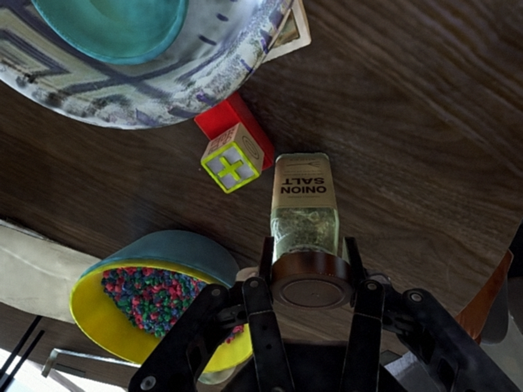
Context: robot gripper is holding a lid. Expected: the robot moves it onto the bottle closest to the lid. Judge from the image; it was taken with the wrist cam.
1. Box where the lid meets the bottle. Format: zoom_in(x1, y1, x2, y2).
zoom_in(230, 200, 360, 330)
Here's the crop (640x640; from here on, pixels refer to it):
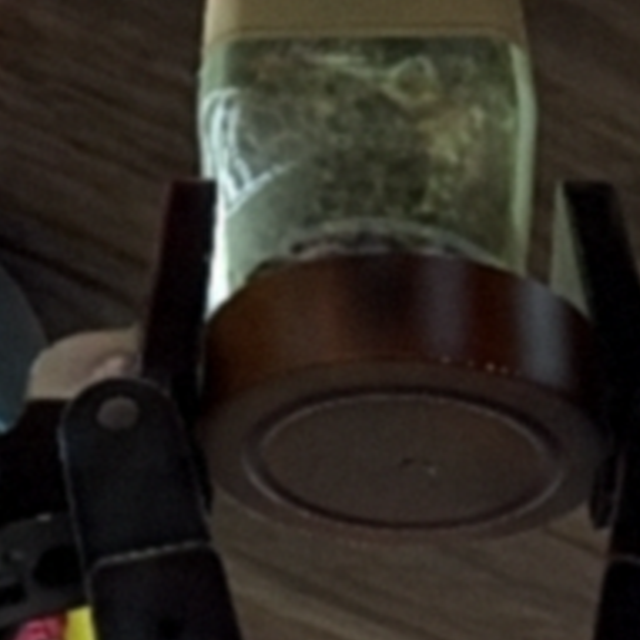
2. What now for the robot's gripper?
Tilt the lid's tail end 10 deg to the near side, pivoting on its leading end. Shift the lid 3.1 mm left and 7.8 mm to the far side. Then push it straight on.
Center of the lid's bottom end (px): (397, 361)
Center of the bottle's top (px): (370, 330)
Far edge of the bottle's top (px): (374, 432)
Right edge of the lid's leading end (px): (606, 363)
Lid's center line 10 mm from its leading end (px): (400, 444)
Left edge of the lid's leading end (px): (197, 360)
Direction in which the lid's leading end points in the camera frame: [0.08, -0.73, 0.68]
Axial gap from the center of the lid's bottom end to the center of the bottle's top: 11.3 mm
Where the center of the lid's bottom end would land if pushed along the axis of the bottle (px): (394, 286)
